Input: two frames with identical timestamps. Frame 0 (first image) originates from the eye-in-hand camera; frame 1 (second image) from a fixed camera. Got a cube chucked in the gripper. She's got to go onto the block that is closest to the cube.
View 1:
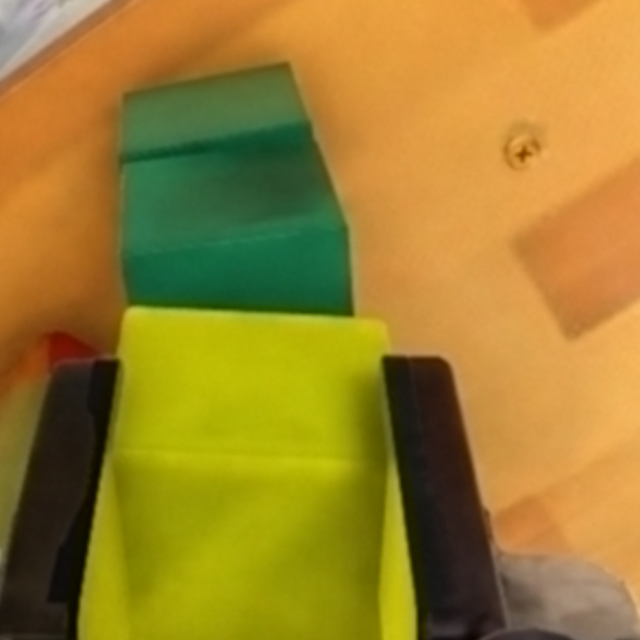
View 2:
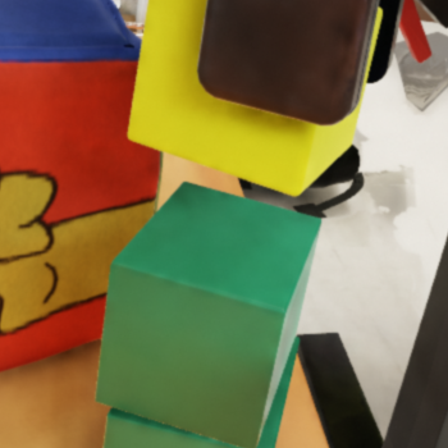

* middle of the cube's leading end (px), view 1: x=250, y=415
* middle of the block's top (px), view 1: x=245, y=337
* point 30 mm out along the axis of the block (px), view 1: x=267, y=480
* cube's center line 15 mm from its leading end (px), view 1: x=249, y=498
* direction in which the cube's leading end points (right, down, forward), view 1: [0.00, -0.55, 0.84]
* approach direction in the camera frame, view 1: [-0.09, -0.53, 0.84]
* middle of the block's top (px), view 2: x=228, y=236
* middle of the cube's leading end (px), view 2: x=249, y=144
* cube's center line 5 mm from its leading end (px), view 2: x=254, y=116
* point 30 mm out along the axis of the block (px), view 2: x=257, y=80
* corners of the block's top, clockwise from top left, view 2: x=183, y=178, x=323, y=217, x=286, y=312, x=108, y=259
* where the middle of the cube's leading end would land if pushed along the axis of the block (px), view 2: x=232, y=234
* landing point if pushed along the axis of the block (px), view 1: x=239, y=335

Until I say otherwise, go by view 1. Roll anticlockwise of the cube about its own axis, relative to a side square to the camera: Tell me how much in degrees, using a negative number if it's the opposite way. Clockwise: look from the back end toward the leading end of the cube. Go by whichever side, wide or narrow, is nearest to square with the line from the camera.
-1.9

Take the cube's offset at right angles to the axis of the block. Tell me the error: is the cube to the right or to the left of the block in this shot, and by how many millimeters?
To the left, 0.8 millimeters

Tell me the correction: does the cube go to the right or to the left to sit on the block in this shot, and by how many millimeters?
To the right, 0.8 millimeters

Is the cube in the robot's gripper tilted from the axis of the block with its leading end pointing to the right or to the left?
right

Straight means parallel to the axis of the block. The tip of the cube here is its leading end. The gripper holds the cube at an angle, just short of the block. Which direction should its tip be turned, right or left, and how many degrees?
Left, 5.3 degrees

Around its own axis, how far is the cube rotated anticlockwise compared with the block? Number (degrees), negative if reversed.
-8.4

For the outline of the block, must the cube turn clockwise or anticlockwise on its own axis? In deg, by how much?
anticlockwise, 8.4 degrees

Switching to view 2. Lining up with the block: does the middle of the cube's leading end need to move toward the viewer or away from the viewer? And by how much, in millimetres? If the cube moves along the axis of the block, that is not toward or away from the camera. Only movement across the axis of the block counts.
toward, 0.7 mm

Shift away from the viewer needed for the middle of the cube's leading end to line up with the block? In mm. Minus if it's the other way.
-0.7
